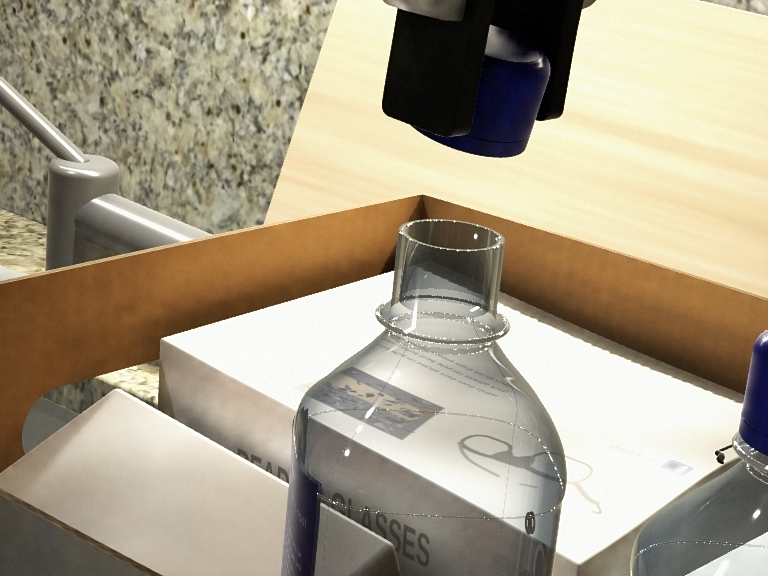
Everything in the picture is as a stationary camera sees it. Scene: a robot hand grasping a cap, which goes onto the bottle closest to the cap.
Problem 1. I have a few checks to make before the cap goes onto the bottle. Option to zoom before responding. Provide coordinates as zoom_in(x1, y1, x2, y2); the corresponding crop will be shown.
zoom_in(320, 0, 670, 350)
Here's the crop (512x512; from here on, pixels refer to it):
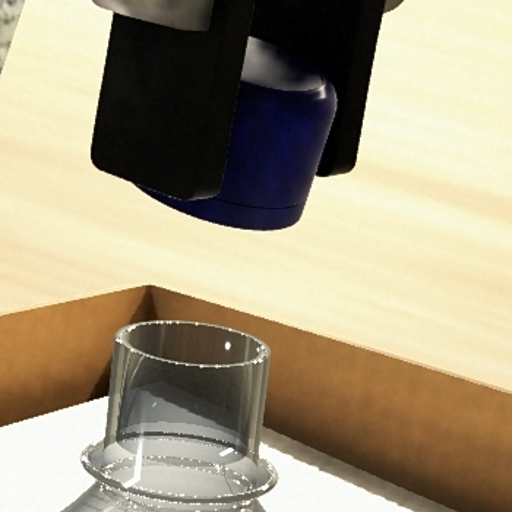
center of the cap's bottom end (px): (210, 187)
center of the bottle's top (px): (192, 343)
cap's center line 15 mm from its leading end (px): (238, 102)
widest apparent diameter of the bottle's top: 158 px
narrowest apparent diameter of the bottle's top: 45 px
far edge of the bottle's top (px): (195, 321)
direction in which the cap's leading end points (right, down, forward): [-0.28, 0.86, 0.42]
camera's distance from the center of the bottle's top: 49.7 cm
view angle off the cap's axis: 70°
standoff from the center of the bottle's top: 25 mm
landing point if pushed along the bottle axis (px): (193, 336)
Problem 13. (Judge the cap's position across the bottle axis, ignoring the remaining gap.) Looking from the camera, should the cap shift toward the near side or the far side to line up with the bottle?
Near side
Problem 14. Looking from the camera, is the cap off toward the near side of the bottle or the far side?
Far side
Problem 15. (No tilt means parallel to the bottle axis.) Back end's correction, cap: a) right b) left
b
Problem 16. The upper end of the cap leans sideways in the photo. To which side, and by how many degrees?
Right, 11°
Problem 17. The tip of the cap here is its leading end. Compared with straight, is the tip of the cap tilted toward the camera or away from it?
The tip is tilted 7° away from the camera.
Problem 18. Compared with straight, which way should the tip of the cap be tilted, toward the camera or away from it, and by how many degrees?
Toward the camera, 7°
